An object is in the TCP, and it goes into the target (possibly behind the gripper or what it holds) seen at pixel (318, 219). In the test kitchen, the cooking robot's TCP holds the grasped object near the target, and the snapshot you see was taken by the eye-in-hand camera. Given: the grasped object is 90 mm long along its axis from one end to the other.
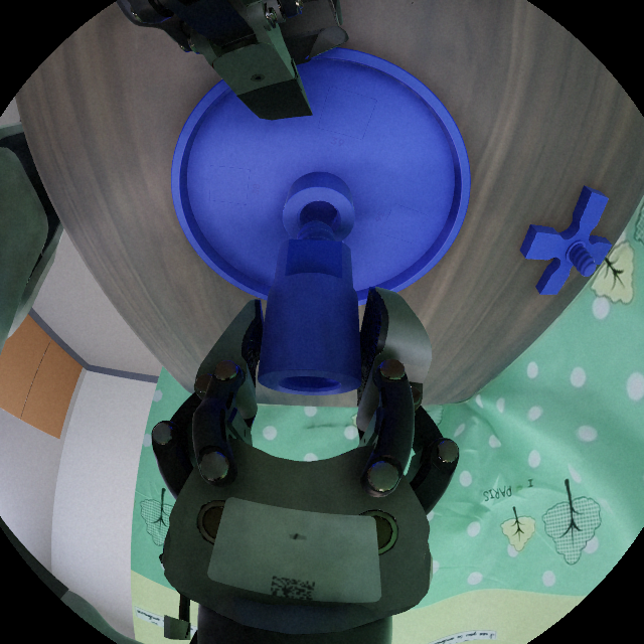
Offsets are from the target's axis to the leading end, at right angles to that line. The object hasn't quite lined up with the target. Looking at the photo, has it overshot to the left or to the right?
It has overshot to the left.

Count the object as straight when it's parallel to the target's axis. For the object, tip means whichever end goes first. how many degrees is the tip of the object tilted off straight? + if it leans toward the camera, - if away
+9°

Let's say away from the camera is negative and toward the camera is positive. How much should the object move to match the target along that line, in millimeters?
+5.1 mm

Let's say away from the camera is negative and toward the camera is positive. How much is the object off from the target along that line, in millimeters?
-5.1 mm
